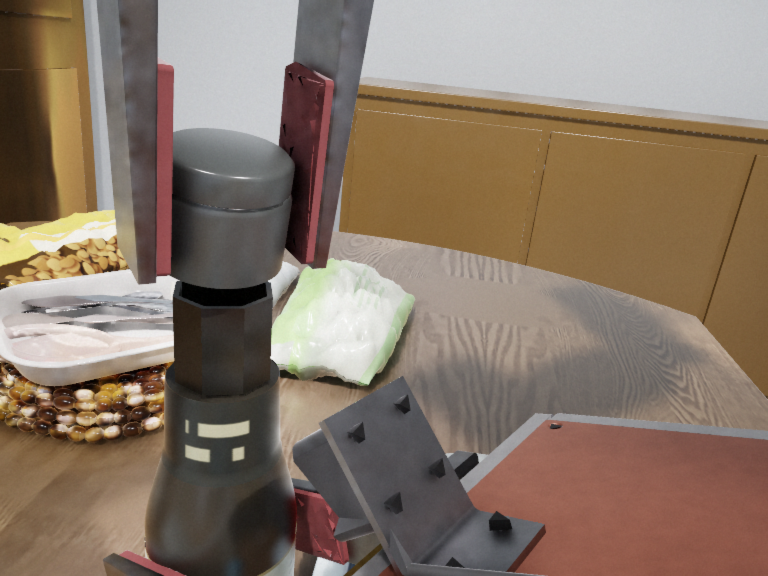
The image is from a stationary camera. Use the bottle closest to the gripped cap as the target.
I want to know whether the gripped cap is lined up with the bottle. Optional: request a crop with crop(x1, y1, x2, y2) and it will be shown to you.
crop(50, 120, 310, 380)
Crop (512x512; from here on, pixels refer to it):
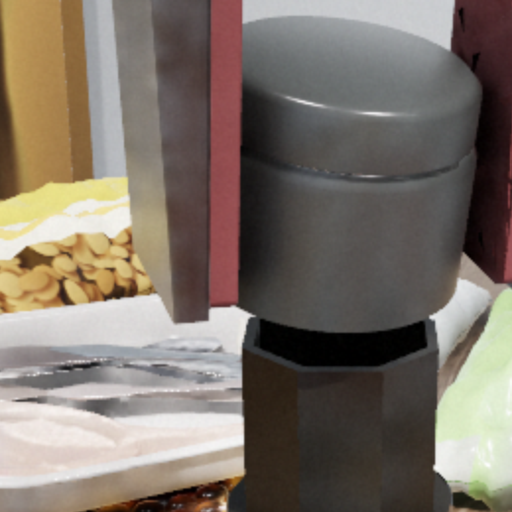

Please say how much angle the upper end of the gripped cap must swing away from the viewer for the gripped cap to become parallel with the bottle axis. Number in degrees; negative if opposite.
10

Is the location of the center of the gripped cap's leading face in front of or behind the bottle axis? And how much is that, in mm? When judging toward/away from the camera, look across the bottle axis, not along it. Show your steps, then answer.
Bottom at (331, 265), bottle at (342, 332)
Gap along the axis ≈ 10.0 mm
Pushed straight on, it lands at (331, 340)
Its miss has a component of 7.7 px toward the viewer
Scale that way ≈ 2.97 px/mm
Offset = 7.7 / 2.97 = 2.6 mm
Final answer: In front, 2.6 mm

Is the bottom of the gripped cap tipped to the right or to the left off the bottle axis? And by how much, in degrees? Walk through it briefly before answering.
Bottom at (331, 265)
20 mm back along its center line: (345, 115)
If it were straight, that would be at (331, 105)
The difference has a component of 14.2 px to the right
At about 8.86 px/mm, that's 14.2 / 8.86 = 1.6 mm
Its upper end leans asin(1.6 / 20) = 5° that way, so its bottom points to the left
Final answer: Left, 5 deg
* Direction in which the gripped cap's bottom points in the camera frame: [-0.21, 0.85, 0.49]
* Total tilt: 11 deg
